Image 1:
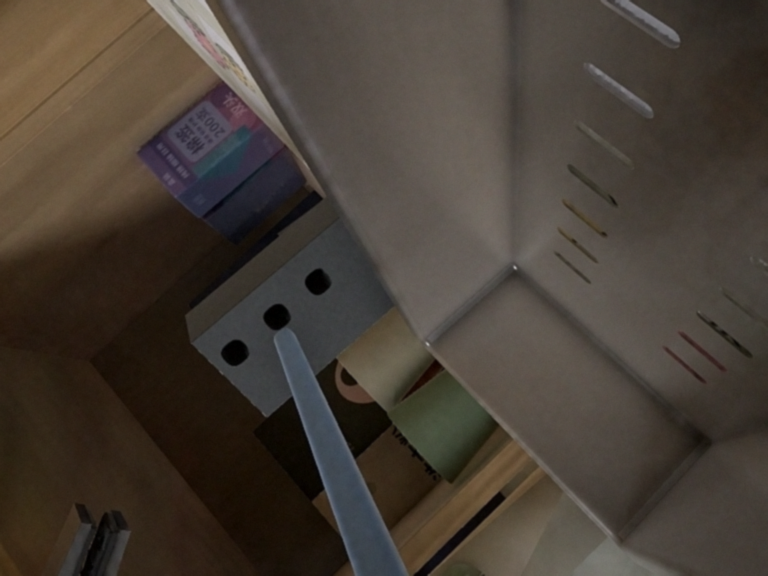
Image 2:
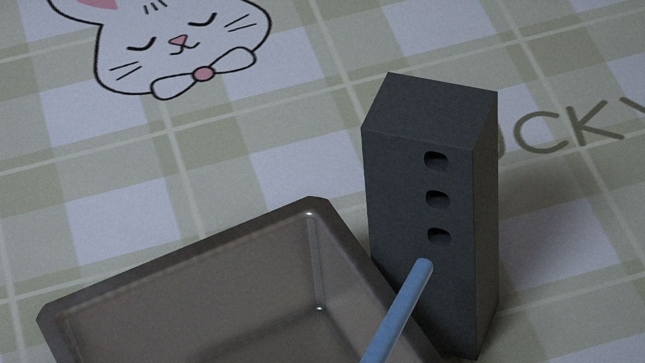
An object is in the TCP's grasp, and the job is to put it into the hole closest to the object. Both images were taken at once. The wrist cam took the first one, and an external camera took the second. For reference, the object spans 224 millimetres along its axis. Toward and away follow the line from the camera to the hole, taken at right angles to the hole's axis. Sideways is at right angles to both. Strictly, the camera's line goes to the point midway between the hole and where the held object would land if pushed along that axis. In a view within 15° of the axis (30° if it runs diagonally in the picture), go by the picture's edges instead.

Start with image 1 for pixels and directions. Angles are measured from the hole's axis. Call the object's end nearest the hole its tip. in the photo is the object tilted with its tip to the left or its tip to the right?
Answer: right
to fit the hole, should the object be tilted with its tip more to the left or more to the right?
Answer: left
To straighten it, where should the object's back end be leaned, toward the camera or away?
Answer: It should be leaned toward the camera.
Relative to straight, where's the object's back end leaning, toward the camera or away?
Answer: It's leaning away from the camera.
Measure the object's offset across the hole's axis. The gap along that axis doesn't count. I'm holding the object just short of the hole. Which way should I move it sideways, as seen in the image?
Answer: Right.
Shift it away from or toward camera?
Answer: Away
